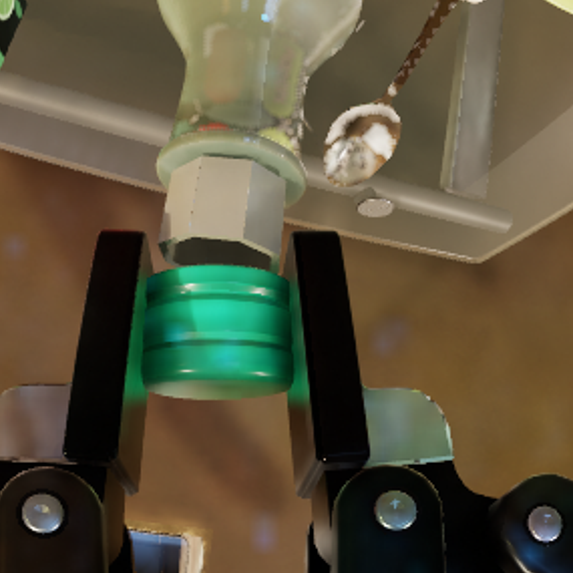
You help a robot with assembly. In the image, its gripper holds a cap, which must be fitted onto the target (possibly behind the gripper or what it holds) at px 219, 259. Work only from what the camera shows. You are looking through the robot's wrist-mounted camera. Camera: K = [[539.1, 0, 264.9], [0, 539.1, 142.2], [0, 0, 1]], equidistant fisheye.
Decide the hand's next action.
Swing the cap's rear end 7.4° left, pivoting on its leading end. Shift the cap 5.3 mm toward the camera. Then guide it straight on.
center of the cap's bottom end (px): [216, 291]
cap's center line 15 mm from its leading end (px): [217, 380]
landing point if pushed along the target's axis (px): [219, 270]
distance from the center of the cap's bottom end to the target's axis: 5.3 mm
